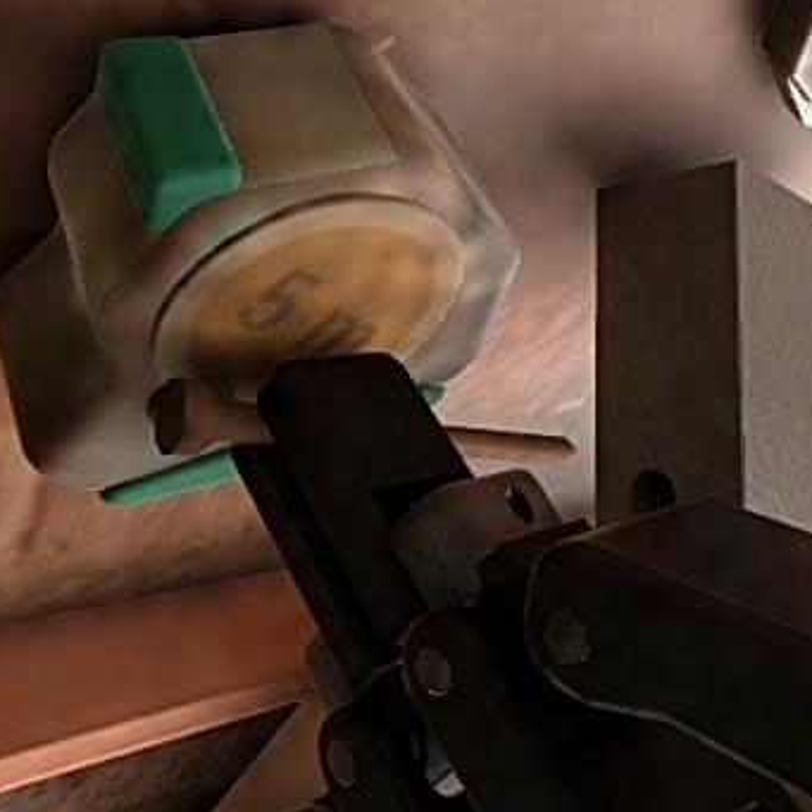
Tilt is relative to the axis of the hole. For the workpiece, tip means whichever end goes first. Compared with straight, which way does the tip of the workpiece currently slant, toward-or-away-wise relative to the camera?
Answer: Toward the camera

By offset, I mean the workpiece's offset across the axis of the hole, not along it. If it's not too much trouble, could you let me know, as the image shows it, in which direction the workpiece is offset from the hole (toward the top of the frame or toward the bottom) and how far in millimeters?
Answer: Toward the top of the frame, 6.6 mm

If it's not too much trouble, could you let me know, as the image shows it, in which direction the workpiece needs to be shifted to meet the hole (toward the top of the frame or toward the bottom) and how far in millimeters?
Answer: Toward the bottom of the frame, 6.6 mm

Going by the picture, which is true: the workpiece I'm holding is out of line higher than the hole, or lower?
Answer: higher

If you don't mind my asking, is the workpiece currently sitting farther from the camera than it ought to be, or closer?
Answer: farther
